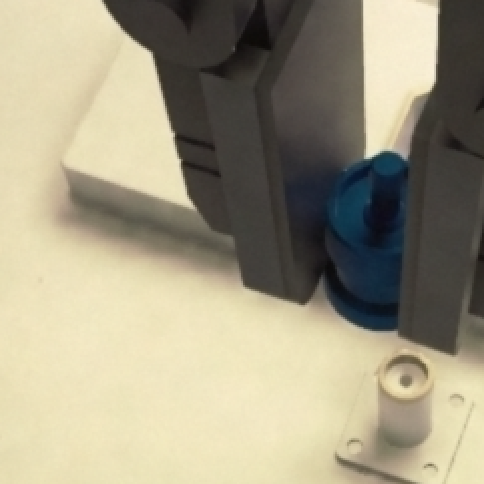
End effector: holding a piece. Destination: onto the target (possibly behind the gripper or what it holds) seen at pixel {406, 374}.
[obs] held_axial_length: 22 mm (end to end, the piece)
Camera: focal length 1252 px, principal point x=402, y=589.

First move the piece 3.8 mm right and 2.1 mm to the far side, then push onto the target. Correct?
Yes. It's already straight, so go ahead.

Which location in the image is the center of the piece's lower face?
x=380, y=283

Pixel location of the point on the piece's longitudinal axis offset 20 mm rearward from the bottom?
x=385, y=175

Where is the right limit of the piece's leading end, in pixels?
x=439, y=286

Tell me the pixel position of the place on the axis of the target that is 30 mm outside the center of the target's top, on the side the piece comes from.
x=413, y=251

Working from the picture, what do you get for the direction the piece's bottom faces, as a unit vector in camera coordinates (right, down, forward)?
[-0.04, 0.34, 0.94]

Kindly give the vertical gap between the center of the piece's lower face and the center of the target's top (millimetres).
26.2 mm

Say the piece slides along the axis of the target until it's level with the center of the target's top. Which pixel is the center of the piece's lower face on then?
x=379, y=386
